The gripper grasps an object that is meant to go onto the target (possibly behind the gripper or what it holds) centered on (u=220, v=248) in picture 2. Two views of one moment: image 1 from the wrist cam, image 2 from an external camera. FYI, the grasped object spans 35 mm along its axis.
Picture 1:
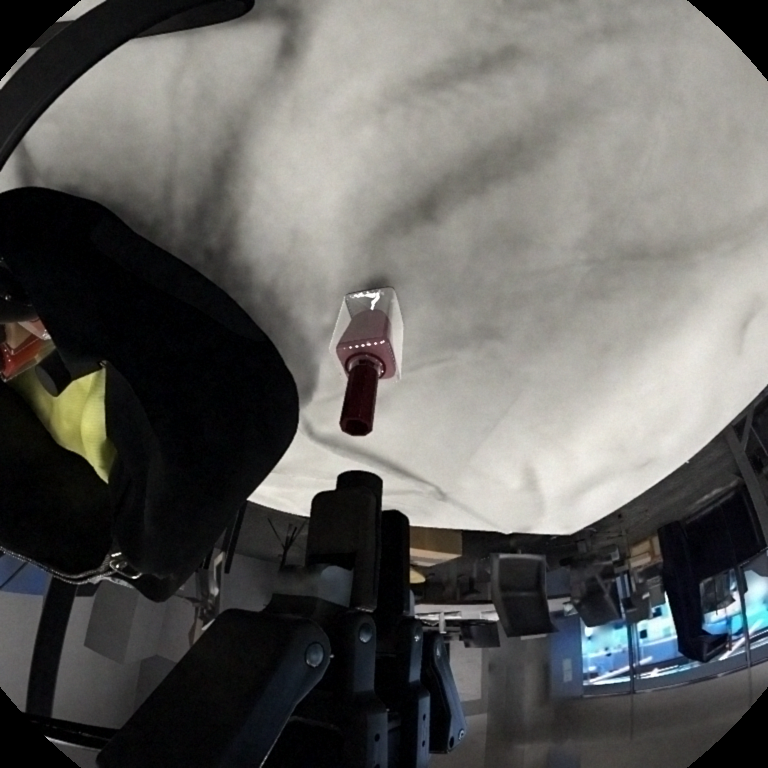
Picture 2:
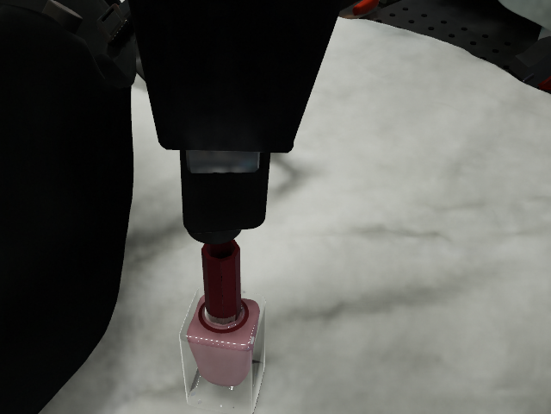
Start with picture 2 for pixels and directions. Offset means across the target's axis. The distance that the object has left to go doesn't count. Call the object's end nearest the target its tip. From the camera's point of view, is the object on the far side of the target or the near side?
The near side

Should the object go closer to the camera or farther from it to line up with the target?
Farther

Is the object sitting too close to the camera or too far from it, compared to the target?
Too close

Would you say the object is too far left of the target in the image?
Yes

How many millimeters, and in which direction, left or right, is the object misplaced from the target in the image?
2 mm, left
